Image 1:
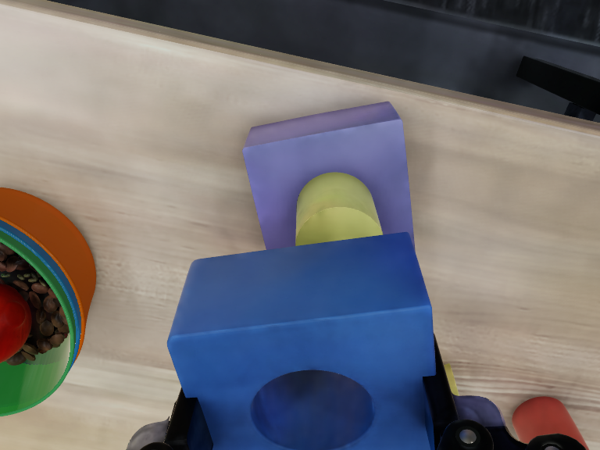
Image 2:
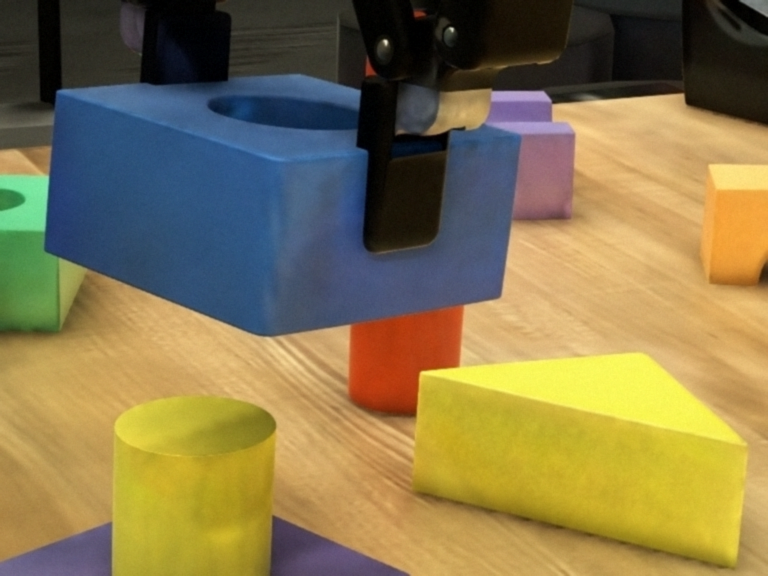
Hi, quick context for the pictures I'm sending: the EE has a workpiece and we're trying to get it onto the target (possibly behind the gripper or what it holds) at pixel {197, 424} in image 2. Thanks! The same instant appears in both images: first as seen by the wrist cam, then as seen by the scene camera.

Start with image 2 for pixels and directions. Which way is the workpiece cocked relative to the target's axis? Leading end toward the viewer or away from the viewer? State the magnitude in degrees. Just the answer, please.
3 deg toward
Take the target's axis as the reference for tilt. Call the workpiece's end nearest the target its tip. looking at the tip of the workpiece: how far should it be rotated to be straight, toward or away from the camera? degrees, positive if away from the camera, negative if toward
+3°
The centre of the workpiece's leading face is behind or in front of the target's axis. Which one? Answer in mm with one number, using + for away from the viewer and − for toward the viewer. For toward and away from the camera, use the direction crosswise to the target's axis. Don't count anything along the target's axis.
-2.4
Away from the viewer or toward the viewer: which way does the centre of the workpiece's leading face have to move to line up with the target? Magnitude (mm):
2.4 mm away
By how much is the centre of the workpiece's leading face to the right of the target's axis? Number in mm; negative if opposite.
18.1
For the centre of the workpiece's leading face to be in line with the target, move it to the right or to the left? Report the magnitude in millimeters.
18.1 mm left
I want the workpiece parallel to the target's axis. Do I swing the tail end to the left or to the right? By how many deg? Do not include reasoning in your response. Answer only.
5 deg left
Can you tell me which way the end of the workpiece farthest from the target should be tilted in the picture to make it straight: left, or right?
Left
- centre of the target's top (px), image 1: (339, 248)
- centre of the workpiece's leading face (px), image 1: (312, 329)
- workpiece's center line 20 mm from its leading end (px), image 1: (312, 370)
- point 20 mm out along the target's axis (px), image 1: (342, 272)
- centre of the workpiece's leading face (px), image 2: (275, 275)
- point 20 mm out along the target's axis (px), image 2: (196, 343)
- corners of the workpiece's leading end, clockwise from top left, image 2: (40, 251), (284, 222), (509, 298), (264, 340)
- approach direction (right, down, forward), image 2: [-0.02, 0.95, 0.31]
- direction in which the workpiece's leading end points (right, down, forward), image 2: [-0.11, 0.96, 0.25]
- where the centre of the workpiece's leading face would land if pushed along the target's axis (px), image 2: (274, 427)
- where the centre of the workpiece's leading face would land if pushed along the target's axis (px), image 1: (312, 277)
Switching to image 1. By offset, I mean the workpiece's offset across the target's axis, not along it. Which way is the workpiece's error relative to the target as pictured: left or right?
Left
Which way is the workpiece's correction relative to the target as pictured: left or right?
Right
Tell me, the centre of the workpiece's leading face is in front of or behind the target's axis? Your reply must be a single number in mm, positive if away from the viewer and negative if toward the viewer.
13.2
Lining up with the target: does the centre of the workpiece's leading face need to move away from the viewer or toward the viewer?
toward
